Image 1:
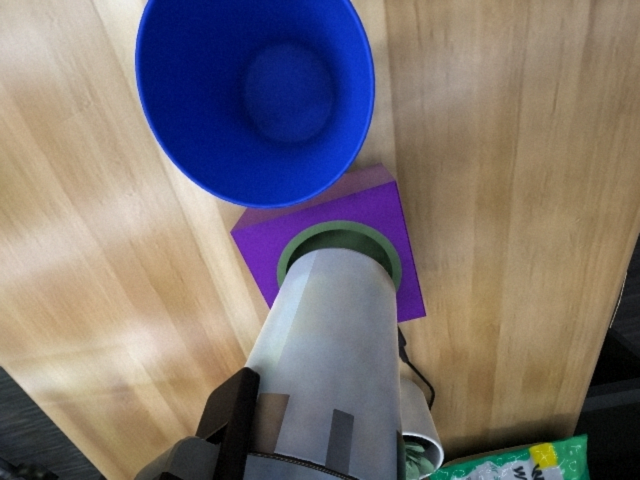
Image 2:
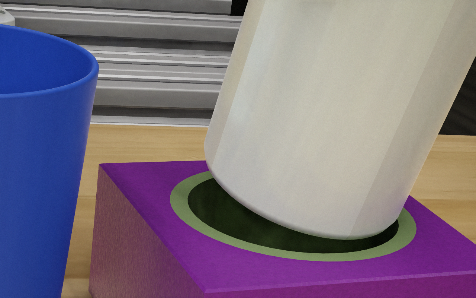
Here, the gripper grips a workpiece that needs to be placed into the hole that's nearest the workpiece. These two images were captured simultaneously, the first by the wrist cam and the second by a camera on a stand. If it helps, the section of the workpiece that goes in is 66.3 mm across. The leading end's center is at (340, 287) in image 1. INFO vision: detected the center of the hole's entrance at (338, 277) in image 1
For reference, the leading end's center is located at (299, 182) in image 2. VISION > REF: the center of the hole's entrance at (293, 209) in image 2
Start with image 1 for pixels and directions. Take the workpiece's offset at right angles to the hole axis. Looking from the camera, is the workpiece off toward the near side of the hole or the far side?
Far side
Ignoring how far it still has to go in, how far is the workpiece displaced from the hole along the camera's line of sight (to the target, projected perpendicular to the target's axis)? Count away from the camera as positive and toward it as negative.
+1 mm
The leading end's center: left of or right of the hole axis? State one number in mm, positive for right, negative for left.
0
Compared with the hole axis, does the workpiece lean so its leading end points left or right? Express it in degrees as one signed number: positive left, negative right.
-11
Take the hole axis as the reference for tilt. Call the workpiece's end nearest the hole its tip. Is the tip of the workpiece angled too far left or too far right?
Too far right
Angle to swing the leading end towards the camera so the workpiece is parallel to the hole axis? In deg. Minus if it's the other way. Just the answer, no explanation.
-10
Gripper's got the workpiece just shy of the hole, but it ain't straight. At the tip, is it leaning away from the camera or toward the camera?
Toward
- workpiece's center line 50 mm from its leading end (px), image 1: (324, 364)
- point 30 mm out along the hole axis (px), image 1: (341, 309)
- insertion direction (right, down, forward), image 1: [0.02, -0.44, 0.90]
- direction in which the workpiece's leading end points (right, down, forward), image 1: [0.20, -0.59, 0.78]
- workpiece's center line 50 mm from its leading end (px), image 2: (354, 43)
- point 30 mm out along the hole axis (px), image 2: (305, 119)
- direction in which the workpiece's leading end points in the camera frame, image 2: [-0.30, 0.84, 0.46]
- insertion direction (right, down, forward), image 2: [-0.11, 0.94, 0.32]
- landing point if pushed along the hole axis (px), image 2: (295, 209)
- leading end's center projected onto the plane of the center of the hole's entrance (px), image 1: (339, 279)
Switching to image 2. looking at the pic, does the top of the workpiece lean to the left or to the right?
right
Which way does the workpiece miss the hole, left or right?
right
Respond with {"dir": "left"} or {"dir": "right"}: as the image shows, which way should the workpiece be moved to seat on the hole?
{"dir": "left"}
